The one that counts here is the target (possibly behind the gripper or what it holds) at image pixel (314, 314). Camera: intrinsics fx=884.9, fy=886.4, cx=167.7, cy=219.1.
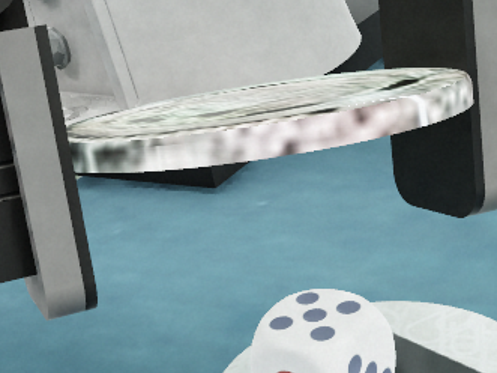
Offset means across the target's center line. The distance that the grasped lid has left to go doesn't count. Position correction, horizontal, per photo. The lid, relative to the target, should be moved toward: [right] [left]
Right
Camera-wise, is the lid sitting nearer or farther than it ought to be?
farther
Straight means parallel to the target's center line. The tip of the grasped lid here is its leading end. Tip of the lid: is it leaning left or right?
Left.
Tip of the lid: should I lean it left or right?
Right.
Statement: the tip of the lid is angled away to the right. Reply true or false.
false
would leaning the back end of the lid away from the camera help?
no
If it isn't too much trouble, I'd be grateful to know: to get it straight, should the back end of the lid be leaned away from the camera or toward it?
Toward
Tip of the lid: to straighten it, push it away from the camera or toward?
Away
